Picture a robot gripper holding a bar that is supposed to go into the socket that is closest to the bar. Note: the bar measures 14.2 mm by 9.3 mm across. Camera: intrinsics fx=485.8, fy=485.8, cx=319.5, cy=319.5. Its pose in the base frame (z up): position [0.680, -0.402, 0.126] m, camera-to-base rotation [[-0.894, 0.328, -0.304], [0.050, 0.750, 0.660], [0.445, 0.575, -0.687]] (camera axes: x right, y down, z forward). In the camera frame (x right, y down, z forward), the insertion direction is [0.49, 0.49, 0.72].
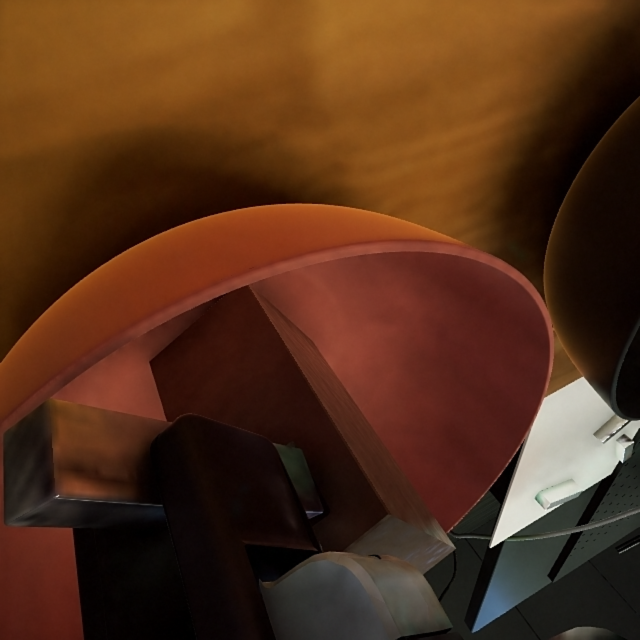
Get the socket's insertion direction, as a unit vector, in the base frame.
[-0.50, 0.87, 0.00]
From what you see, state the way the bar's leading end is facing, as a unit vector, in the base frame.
[-0.58, 0.80, -0.14]
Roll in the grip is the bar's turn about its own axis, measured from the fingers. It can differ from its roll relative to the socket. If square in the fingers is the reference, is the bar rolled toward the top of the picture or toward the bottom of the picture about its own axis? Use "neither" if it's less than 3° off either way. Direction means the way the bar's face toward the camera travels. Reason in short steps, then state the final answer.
Across its leading end, its midline runs from (285,457) to (307,521)
Square in the fingers, that would run from (281,460) to (311,518)
So it's rolled about 10° toward the bottom of the picture
=> down
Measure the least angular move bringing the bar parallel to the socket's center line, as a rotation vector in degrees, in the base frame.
[7, 4, -6]
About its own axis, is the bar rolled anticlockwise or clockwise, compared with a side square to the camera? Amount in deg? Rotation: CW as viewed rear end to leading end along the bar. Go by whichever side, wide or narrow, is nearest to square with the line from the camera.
anticlockwise, 30°
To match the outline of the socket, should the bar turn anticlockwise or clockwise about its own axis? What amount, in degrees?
anticlockwise, 12°
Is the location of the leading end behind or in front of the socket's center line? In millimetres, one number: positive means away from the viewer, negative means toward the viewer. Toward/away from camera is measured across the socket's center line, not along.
-4.6
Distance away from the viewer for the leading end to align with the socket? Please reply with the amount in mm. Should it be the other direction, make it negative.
4.6
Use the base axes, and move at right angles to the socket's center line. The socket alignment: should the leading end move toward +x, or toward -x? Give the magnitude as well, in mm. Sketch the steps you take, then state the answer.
Move toward the bottom of the picture ≈ 2.0 mm, along [0.72, 0.41, 0.56]
Move away from the viewer ≈ 4.6 mm, along [0.48, 0.28, -0.83]
x: 2.0 × 0.72 + 4.6 × 0.48 = 3.6 mm
=> +x, 3.6 mm
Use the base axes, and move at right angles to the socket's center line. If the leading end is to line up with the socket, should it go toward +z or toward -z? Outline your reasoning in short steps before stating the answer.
Move toward the bottom of the picture ≈ 2.0 mm, along [0.72, 0.41, 0.56]
Move away from the viewer ≈ 4.6 mm, along [0.48, 0.28, -0.83]
z: 2.0 × 0.56 + 4.6 × -0.83 = -2.7 mm
=> -z
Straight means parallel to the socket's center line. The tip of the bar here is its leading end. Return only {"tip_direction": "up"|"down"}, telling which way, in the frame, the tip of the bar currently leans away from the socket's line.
{"tip_direction": "up"}
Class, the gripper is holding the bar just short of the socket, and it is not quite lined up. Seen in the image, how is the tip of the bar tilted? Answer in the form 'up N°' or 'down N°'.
up 10°
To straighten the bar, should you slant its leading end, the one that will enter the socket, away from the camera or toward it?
toward
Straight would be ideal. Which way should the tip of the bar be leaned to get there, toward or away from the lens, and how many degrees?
Toward the lens, 3°
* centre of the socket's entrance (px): (285,494)
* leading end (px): (296,488)
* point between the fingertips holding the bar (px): (178,474)
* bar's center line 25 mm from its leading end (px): (215,480)
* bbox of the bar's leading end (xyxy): [269, 447, 325, 531]
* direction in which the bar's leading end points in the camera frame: [0.50, 0.33, 0.80]
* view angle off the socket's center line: 36°
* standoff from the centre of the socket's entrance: 3.6 mm
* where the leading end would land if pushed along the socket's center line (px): (305,492)
